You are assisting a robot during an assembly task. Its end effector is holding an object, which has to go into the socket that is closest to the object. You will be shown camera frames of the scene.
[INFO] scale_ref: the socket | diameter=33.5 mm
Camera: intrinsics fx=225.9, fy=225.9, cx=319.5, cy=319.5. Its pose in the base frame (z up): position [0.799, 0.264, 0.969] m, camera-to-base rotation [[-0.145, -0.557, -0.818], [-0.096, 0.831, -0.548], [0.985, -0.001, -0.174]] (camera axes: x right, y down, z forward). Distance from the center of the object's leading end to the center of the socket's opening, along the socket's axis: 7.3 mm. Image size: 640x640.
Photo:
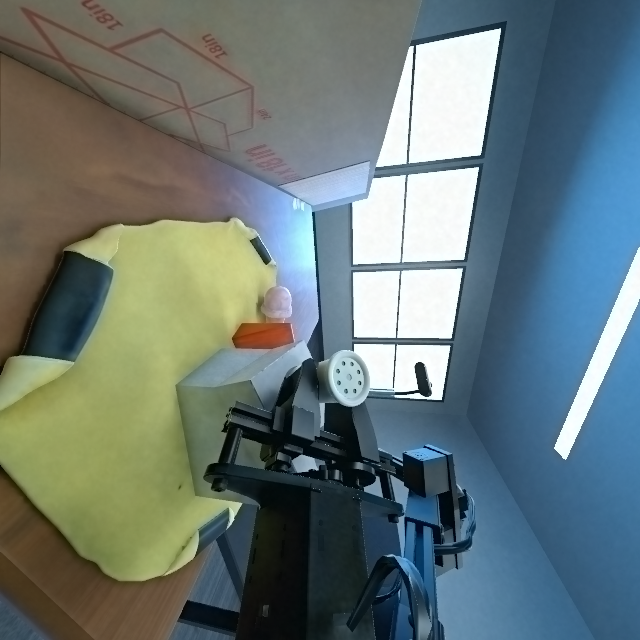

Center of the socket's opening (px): (299, 389)
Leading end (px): (306, 385)
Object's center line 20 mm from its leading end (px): (321, 382)
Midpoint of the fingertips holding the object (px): (321, 376)
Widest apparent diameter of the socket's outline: 48 px
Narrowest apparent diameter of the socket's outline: 31 px
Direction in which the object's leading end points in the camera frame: [-0.54, 0.32, 0.78]
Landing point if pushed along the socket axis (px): (298, 386)
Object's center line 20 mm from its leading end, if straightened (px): (328, 382)
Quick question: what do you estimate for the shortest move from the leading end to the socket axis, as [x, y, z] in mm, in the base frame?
[-1.0, 1.6, 0.6]
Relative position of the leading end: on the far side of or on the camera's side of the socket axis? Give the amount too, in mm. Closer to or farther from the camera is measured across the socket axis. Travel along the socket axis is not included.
0.5 mm to the camera's side
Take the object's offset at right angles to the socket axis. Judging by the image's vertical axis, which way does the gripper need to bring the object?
Down
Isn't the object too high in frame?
Yes
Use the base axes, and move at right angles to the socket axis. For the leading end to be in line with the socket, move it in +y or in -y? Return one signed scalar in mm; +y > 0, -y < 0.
+1.6
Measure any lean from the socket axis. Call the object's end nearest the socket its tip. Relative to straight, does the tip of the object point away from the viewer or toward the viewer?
away
